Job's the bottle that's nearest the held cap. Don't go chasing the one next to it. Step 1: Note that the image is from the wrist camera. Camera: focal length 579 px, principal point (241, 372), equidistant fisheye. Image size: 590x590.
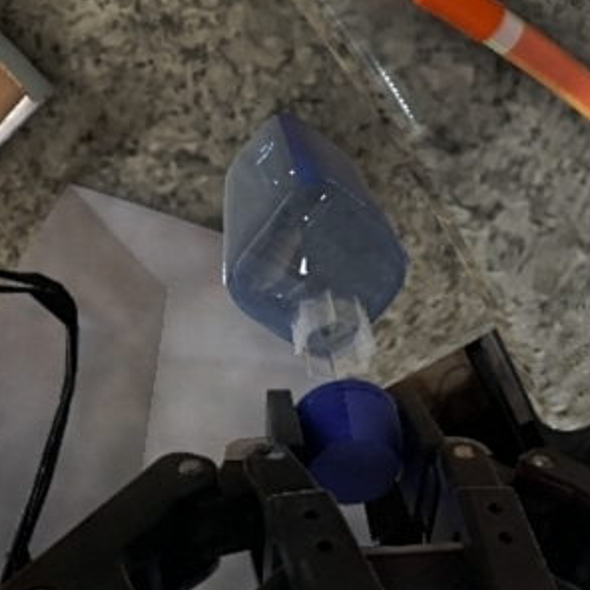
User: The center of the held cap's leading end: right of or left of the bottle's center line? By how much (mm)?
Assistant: Left, 2.4 mm
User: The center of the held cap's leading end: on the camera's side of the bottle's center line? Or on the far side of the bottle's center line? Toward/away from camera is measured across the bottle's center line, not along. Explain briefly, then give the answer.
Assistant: Leading end at (343, 420), bottle at (337, 351)
Gap along the axis ≈ 26.5 mm
Pushed straight on, it lands at (332, 364)
Its miss has a component of 11.3 px away from the camera
Scale that way ≈ 2.43 px/mm
Offset = 11.3 / 2.43 = 4.7 mm
Final answer: Far side
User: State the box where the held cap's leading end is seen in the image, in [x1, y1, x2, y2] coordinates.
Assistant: [289, 376, 396, 459]
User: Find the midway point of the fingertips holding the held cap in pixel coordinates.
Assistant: (339, 421)
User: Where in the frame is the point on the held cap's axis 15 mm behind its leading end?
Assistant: (350, 457)
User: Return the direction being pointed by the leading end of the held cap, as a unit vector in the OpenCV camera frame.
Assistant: [0.01, -0.60, 0.80]
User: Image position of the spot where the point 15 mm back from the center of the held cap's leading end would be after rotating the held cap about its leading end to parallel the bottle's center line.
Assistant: (350, 458)
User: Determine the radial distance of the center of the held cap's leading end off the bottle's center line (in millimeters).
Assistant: 5.2 mm
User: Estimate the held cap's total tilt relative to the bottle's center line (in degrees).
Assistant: 3°
